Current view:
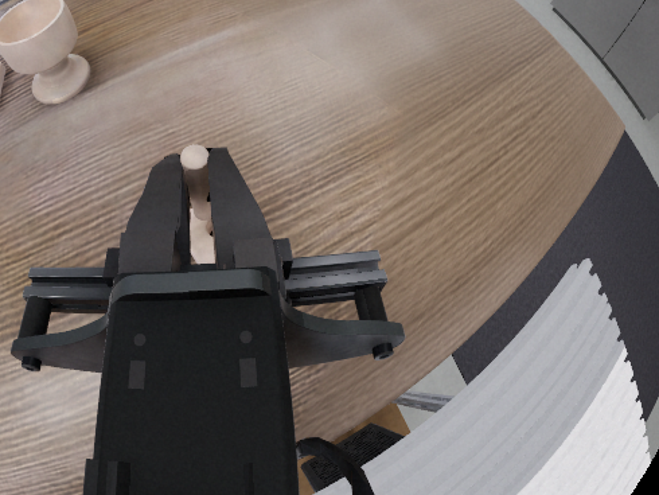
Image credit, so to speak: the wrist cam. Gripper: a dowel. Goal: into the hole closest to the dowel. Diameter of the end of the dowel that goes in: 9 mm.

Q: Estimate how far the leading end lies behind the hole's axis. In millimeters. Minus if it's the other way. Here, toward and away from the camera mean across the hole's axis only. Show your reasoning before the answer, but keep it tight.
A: Leading end at (203, 210), hole at (217, 226)
Gap along the axis ≈ 3.9 mm
Pushed straight in, it lands at (204, 214)
Its miss has a component of 14.4 px away from the viewer
Scale that way ≈ 2.15 px/mm
Offset = 14.4 / 2.15 = 6.7 mm
=> 6.7

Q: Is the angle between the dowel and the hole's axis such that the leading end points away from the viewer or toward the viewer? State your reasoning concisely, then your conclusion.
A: Leading end at (203, 210)
30 mm back along its center line: (198, 181)
If it were straight, that would be at (197, 178)
The difference has a component of 2.7 px toward the viewer
At about 2.51 px/mm, that's 2.7 / 2.51 = 1.1 mm
Its tail end leans asin(1.1 / 30) = 2° that way, so its leading end points away from the viewer
=> away

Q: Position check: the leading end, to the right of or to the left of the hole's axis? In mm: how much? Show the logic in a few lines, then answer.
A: Leading end at (203, 210), hole at (217, 226)
Gap along the axis ≈ 3.9 mm
Pushed straight in, it lands at (204, 214)
Its miss has a component of 11.0 px to the left
Scale that way ≈ 2.3 px/mm
Offset = 11.0 / 2.3 = 4.8 mm
=> left, 4.8 mm
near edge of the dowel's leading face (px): (205, 220)
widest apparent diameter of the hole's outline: 23 px
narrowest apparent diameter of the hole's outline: 22 px
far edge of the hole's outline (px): (215, 216)
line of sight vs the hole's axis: 20°
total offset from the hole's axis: 8.2 mm
